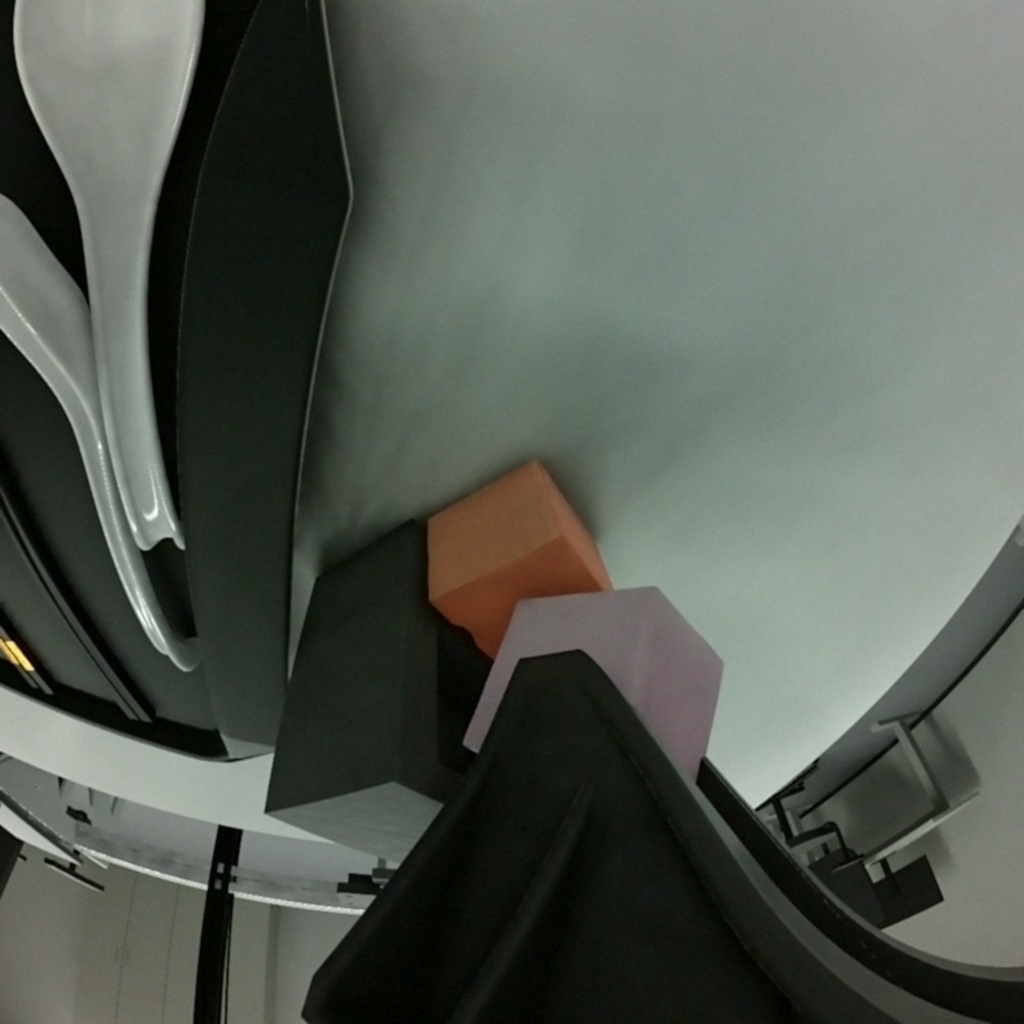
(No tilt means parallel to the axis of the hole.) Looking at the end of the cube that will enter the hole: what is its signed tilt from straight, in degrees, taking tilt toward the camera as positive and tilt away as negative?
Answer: -25.6°
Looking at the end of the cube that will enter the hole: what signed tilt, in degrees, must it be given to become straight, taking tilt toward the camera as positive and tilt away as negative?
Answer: 25.6°
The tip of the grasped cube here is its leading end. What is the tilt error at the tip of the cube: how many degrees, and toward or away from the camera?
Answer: 25.6° away from the camera
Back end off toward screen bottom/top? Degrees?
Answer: Toward screen bottom, 21.1°
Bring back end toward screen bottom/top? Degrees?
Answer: Toward screen top, 21.1°
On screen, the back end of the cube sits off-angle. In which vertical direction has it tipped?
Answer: Down
